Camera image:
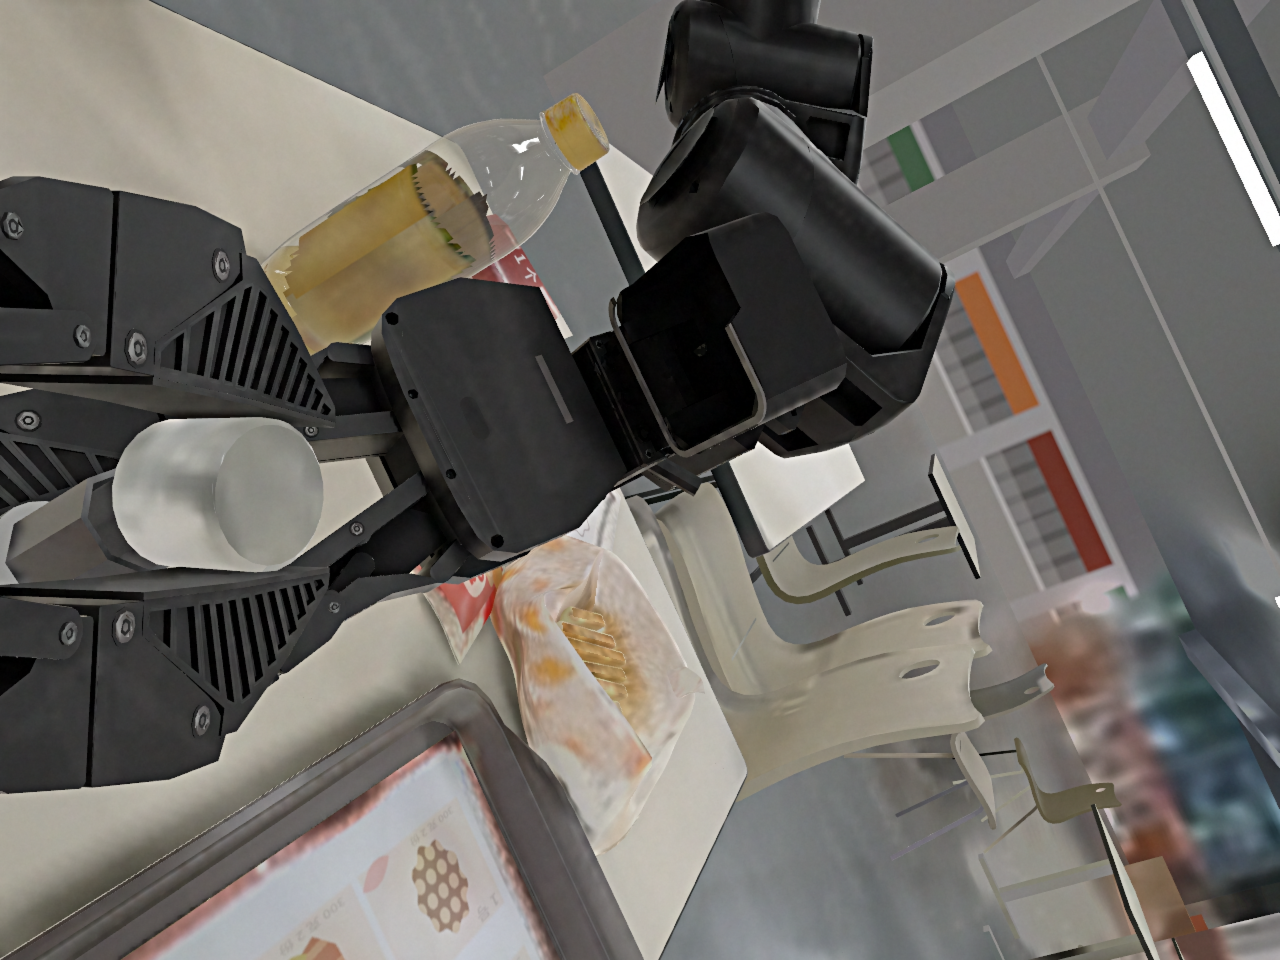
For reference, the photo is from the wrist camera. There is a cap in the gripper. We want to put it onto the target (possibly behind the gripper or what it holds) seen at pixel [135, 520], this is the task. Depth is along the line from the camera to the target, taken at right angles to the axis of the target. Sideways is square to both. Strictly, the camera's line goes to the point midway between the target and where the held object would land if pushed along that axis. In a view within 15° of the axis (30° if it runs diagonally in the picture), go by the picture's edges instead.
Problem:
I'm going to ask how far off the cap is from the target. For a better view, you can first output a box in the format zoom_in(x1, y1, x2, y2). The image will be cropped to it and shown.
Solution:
zoom_in(0, 330, 340, 670)
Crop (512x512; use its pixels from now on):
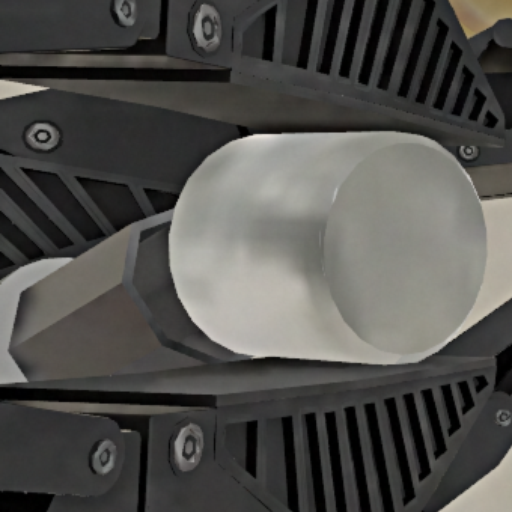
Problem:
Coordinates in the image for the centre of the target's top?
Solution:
(204, 287)
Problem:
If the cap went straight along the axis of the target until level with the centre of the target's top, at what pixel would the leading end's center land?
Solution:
(203, 285)
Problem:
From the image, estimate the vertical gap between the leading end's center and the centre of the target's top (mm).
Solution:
13
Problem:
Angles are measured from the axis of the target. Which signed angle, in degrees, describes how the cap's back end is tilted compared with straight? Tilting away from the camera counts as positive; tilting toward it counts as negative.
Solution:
-15°
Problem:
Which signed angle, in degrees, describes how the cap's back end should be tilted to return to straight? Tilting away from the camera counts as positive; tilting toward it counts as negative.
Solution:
+15°
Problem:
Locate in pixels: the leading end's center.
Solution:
(270, 245)
